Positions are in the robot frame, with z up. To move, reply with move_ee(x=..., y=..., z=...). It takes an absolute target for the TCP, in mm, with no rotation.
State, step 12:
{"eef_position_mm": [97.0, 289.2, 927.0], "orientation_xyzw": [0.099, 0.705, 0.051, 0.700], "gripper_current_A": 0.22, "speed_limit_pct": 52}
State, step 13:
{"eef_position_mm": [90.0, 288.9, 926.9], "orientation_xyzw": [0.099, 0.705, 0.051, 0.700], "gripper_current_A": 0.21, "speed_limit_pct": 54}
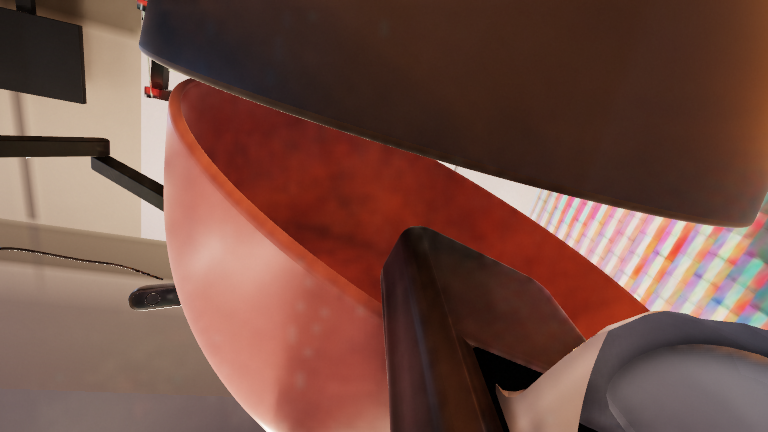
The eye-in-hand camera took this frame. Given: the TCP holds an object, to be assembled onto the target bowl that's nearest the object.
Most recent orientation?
[0.099, 0.705, 0.051, 0.700]
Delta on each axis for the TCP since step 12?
[-7.0, -0.3, -0.1]
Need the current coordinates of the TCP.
[90.0, 288.9, 926.9]
